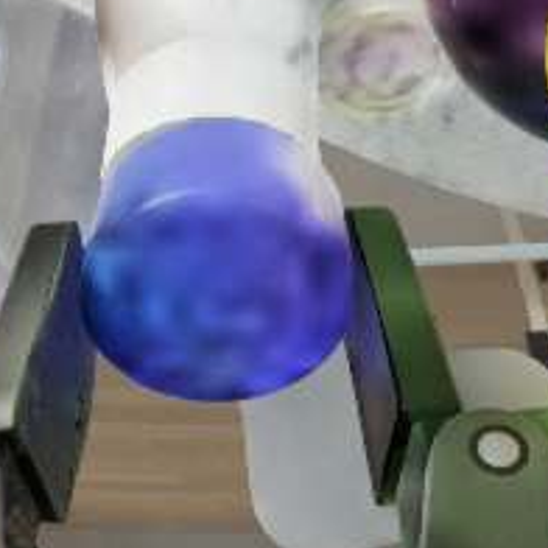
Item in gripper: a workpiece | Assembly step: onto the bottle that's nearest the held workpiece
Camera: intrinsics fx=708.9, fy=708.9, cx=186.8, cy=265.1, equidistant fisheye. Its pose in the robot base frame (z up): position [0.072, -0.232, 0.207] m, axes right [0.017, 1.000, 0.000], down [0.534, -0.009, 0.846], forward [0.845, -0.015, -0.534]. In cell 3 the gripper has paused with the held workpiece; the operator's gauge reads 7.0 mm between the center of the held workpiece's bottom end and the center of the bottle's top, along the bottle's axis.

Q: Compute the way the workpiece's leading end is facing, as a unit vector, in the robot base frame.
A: [0.31, 0.04, -0.95]
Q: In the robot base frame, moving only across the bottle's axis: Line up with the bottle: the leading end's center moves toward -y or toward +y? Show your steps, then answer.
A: Move to the right ≈ -0.8 mm, along [-0.03, 1.00, 0.00]
Move further from the camera ≈ -0.4 mm, along [1.00, 0.03, 0.00]
y: -0.8 × 1.0 + -0.4 × 0.03 = -0.8 mm
Final answer: -y
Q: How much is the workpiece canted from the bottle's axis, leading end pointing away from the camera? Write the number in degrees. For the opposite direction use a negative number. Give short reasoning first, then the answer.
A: If it were straight, the workpiece would be seen about 55° from end-on
It's seen about 37° from end-on
Its back end leans 55 - 37 = 18° nearer to the camera, so its leading end points further from the camera
Final answer: 18
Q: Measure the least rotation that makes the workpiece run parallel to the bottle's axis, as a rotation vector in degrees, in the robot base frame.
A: [-2, 18, 0]
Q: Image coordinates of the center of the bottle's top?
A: x=212, y=197
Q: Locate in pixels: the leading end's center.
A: x=219, y=235
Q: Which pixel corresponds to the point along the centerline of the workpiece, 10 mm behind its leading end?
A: x=218, y=278
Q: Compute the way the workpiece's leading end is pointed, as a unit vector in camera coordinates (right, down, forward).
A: [0.05, -0.64, 0.77]
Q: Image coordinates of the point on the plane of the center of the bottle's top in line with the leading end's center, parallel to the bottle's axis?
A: x=217, y=199
